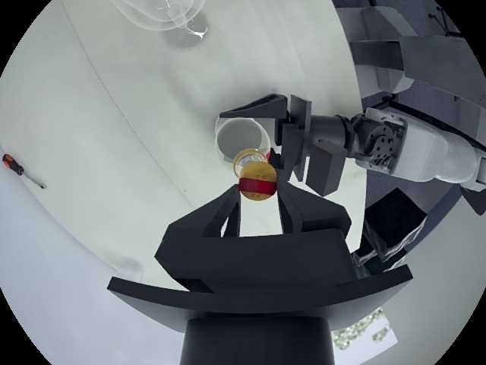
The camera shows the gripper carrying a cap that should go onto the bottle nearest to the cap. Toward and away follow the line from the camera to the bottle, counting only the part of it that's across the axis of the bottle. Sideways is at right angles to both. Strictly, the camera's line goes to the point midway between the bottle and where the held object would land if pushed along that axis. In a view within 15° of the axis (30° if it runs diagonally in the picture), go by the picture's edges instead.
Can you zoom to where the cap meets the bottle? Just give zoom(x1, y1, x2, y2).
zoom(180, 130, 280, 230)
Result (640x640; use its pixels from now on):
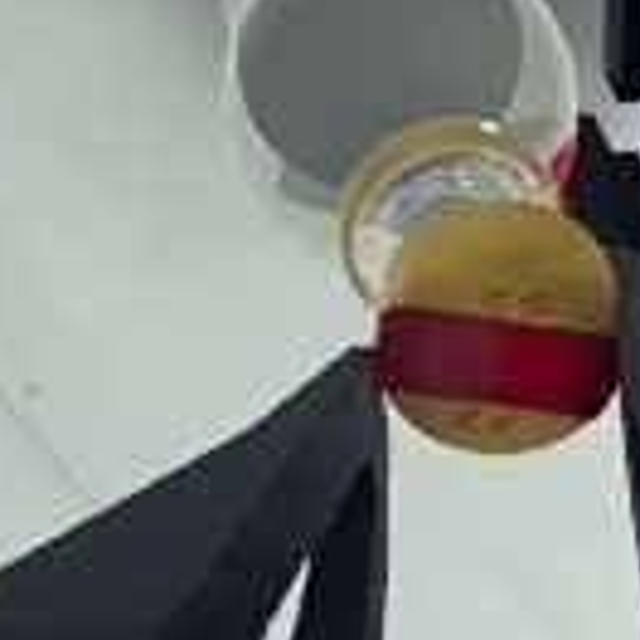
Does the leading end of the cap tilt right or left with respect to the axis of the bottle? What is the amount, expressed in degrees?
Right, 12.3°
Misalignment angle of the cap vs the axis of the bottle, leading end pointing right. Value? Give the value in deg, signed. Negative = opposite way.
12.3
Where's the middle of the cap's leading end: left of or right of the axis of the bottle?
Right
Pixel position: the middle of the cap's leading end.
[498, 304]
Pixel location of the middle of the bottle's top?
[472, 286]
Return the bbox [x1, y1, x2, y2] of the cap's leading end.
[380, 197, 617, 399]
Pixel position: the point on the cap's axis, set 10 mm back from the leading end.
[499, 350]
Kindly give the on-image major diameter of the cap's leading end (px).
237 px
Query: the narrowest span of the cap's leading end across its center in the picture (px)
201 px
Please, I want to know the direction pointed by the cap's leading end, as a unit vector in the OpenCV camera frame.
[0.06, -0.56, 0.82]
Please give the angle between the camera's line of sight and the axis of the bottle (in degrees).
33.2°
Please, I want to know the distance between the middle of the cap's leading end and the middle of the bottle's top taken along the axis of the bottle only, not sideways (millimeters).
5.5 mm
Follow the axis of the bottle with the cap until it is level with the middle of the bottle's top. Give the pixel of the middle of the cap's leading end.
[488, 281]
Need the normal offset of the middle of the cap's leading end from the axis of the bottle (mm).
2.2 mm
